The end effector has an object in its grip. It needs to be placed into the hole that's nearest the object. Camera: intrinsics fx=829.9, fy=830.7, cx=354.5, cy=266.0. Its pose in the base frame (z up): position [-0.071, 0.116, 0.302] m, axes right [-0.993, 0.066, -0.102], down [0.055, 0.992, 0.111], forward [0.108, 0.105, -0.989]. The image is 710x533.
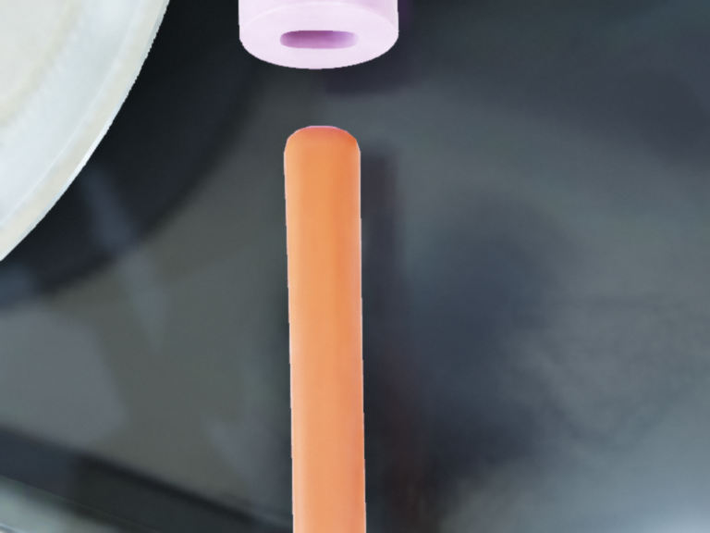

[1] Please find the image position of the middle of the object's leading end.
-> [321, 130]
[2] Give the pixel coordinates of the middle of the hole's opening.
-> [319, 39]
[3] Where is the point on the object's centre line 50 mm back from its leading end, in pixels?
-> [325, 354]
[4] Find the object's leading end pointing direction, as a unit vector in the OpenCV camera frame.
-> [-0.03, -0.95, 0.30]
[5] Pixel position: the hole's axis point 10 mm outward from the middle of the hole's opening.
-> [321, 83]
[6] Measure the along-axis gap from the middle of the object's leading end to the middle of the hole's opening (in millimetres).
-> 20.7 mm
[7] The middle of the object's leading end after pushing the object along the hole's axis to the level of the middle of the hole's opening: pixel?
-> [318, 40]
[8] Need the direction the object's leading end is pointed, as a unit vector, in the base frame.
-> [0.01, -0.91, -0.40]
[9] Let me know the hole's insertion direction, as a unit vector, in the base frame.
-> [0.00, -0.97, -0.24]
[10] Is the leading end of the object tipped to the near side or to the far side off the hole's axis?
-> far side
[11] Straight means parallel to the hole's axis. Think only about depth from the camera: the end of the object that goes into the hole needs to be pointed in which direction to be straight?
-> Toward the camera
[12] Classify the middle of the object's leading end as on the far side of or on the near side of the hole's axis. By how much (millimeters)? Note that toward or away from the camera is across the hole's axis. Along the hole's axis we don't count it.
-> far side, 0.2 mm
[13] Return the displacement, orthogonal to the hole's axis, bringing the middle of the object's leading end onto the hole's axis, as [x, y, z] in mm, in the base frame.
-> [-0.3, 0.0, 0.1]
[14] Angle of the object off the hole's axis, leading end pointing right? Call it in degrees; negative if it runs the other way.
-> +1
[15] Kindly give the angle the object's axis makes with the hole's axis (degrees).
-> 10°
